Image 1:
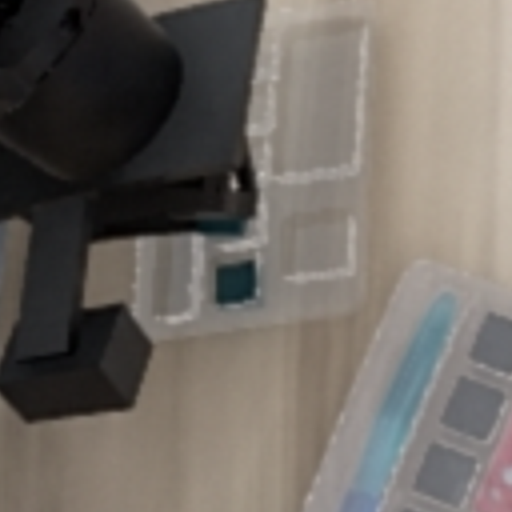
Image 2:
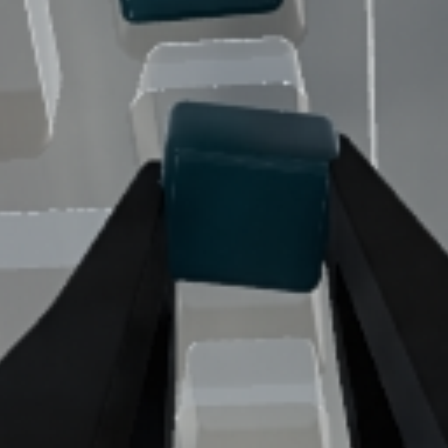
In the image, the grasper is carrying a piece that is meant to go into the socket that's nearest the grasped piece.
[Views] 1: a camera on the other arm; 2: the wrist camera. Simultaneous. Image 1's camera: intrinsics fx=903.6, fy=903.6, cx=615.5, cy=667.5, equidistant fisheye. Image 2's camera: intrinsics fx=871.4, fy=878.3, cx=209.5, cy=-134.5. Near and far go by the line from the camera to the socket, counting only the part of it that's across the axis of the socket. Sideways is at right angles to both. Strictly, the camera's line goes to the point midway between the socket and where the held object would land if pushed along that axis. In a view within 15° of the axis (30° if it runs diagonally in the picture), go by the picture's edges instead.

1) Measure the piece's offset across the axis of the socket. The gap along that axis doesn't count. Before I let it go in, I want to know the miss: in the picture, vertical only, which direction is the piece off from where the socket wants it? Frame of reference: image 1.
Down
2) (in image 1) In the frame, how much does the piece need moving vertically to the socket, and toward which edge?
1.6 mm, toward the top edge
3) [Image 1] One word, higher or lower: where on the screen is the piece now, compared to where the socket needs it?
lower
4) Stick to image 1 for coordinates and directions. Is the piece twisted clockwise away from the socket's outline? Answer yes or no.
Yes
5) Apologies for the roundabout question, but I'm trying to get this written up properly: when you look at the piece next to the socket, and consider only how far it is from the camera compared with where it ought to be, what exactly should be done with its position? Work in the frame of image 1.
Move it closer to the camera
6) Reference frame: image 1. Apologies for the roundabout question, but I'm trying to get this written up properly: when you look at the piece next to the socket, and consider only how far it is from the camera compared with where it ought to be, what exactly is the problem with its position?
It's too far from the camera
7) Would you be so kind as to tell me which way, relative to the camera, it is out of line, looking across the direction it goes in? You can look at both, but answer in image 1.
Away from the camera
